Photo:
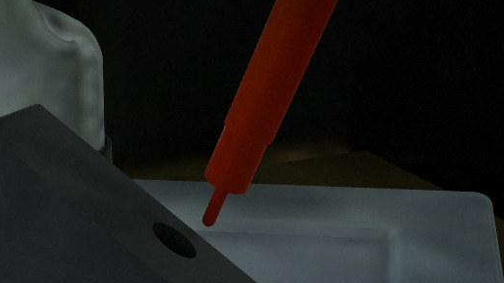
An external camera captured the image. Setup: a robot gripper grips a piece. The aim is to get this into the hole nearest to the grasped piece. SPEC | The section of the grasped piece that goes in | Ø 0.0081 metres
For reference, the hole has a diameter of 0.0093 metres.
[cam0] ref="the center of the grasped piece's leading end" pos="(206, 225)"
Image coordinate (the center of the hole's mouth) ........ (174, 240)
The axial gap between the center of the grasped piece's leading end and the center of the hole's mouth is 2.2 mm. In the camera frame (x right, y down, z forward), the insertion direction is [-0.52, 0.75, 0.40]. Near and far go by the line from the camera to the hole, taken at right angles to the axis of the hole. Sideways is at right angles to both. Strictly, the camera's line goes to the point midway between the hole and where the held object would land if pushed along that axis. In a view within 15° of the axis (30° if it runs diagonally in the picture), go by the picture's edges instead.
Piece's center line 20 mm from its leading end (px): (247, 131)
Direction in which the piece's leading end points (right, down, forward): [-0.30, 0.83, 0.46]
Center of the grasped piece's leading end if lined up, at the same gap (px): (181, 231)
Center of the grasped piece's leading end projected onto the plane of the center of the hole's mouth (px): (199, 234)
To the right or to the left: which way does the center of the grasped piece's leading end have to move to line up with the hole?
Left
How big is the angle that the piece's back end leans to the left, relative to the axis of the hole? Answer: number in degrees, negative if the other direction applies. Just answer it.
13
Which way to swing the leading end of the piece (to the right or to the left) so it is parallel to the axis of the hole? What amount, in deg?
13° left
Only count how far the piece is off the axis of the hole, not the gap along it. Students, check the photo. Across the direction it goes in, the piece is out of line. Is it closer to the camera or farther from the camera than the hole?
Farther
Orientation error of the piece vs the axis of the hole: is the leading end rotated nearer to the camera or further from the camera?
Further
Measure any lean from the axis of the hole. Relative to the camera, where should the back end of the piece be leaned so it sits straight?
Away from the camera
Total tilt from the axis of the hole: 14°
